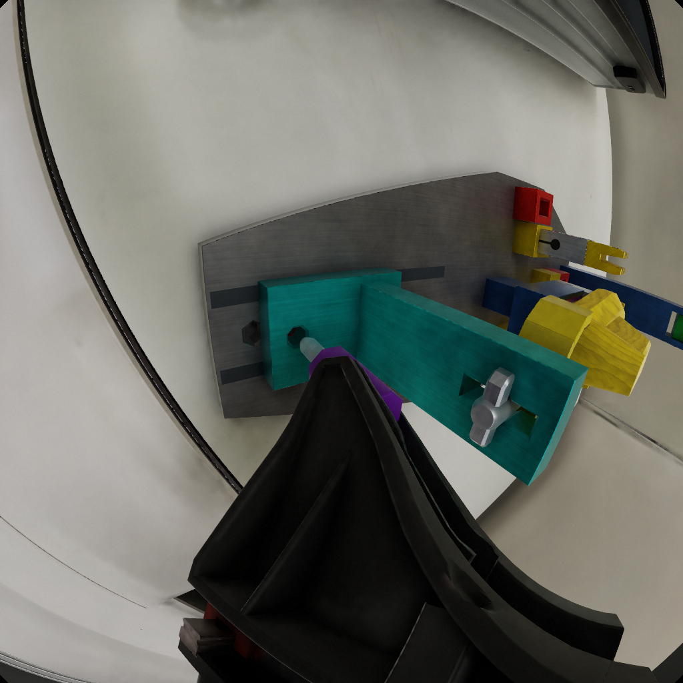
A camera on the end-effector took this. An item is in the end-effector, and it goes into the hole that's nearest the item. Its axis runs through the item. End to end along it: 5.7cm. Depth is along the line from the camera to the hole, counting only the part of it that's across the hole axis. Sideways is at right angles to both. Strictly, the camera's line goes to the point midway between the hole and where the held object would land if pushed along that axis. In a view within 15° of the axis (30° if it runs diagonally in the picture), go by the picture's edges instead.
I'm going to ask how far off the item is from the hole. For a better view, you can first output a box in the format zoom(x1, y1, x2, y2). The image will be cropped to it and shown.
zoom(260, 270, 360, 370)
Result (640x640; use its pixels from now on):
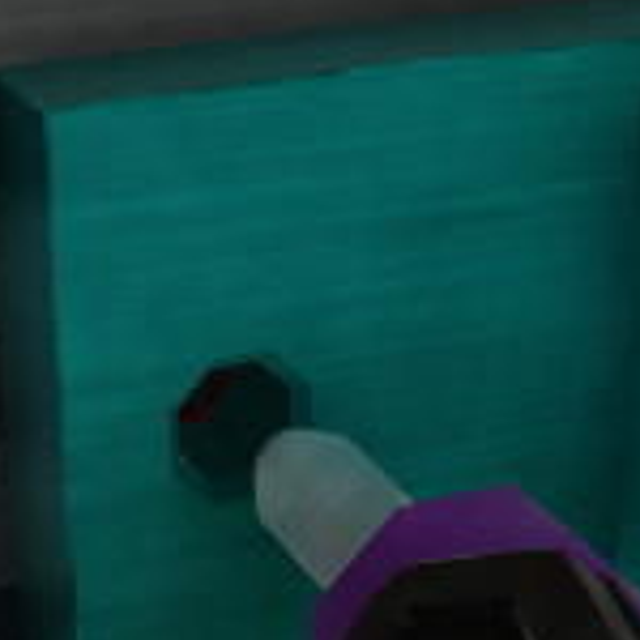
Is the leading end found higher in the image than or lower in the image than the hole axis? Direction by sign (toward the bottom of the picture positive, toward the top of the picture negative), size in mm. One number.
0
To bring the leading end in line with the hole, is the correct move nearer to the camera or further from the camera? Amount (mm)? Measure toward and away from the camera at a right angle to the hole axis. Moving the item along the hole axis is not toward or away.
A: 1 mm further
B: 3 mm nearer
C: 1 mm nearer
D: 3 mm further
D
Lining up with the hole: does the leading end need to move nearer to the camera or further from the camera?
Further
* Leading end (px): [287, 462]
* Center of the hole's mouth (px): [241, 427]
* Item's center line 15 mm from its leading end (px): [383, 561]
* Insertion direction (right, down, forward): [-0.52, -0.36, 0.77]
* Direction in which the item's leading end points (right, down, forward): [-0.49, -0.41, 0.77]
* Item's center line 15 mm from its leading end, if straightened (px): [392, 550]
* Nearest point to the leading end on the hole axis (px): [315, 489]
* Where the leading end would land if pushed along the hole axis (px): [214, 401]
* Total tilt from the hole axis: 3.4°
